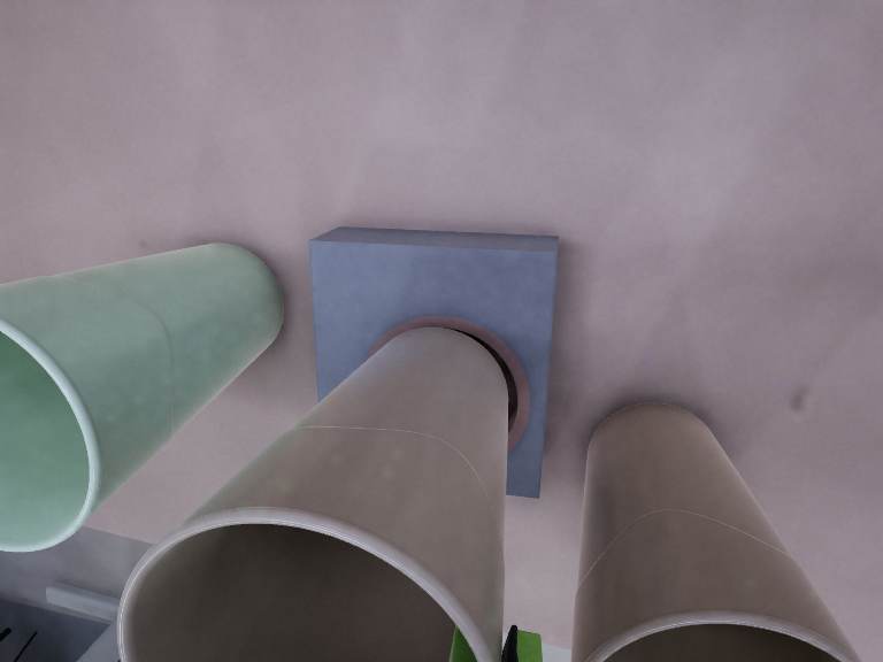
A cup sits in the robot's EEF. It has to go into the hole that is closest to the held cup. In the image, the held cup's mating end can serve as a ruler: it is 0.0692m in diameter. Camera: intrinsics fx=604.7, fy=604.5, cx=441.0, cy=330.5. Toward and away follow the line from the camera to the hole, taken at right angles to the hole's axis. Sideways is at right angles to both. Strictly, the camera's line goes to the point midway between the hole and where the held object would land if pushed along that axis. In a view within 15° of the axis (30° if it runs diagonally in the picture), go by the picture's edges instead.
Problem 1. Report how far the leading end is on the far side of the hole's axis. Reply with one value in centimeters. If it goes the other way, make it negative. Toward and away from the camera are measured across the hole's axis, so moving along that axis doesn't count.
-0.35
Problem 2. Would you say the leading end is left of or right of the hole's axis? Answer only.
left
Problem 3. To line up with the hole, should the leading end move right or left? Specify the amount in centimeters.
0.33 cm right
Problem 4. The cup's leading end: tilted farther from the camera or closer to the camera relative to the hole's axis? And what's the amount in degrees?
0.5° farther
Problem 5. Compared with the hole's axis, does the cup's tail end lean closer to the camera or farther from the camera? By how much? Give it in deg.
0.5° closer
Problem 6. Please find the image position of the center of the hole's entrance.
[443, 398]
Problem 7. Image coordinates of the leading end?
[437, 393]
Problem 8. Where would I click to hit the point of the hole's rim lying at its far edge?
[416, 455]
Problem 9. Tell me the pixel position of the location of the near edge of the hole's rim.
[472, 335]
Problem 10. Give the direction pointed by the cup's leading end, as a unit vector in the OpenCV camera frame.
[0.19, -0.31, 0.93]
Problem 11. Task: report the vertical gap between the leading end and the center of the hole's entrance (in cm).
0.53
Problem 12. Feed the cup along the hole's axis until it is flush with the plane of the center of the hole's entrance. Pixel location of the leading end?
[439, 389]
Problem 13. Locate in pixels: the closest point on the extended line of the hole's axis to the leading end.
[440, 402]
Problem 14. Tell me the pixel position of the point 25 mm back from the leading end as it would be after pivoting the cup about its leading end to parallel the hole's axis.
[425, 417]
